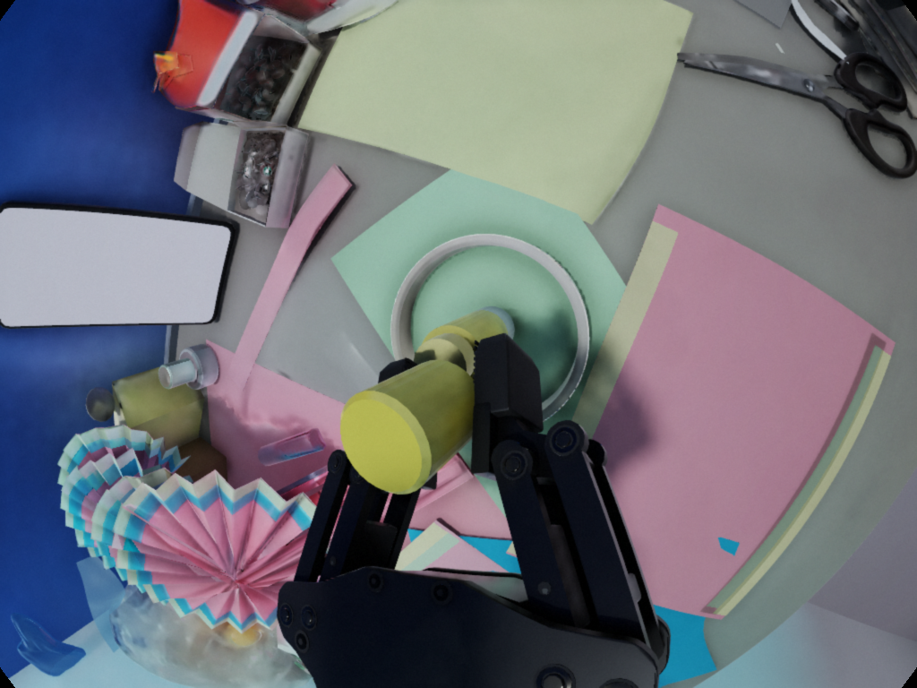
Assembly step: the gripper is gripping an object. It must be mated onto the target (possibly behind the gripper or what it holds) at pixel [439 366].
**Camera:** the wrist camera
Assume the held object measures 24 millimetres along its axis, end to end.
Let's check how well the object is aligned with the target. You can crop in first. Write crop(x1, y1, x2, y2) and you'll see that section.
crop(340, 280, 580, 520)
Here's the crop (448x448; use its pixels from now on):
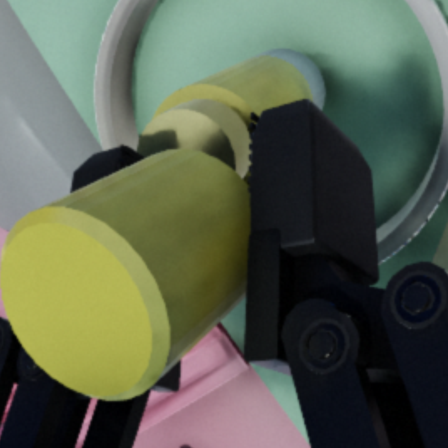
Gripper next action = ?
Swing the object's back end 9° to the right, pivoting on its leading end. Shift the object 9.1 mm to the left and 2.2 mm toward the top of the picture. Then push it straight on.
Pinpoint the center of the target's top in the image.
(184, 161)
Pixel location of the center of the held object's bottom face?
(190, 231)
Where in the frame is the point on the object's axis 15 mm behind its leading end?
(122, 278)
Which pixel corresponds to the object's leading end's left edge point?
(120, 217)
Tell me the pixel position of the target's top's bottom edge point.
(185, 212)
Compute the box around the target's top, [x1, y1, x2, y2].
[136, 109, 234, 211]
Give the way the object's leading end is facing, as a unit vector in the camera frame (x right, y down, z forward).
[0.45, -0.20, 0.87]
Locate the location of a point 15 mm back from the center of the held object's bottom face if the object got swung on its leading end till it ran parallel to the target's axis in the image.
(140, 280)
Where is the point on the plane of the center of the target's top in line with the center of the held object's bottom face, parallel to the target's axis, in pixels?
(241, 181)
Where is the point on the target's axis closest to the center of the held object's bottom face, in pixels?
(122, 206)
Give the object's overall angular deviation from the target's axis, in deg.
9°
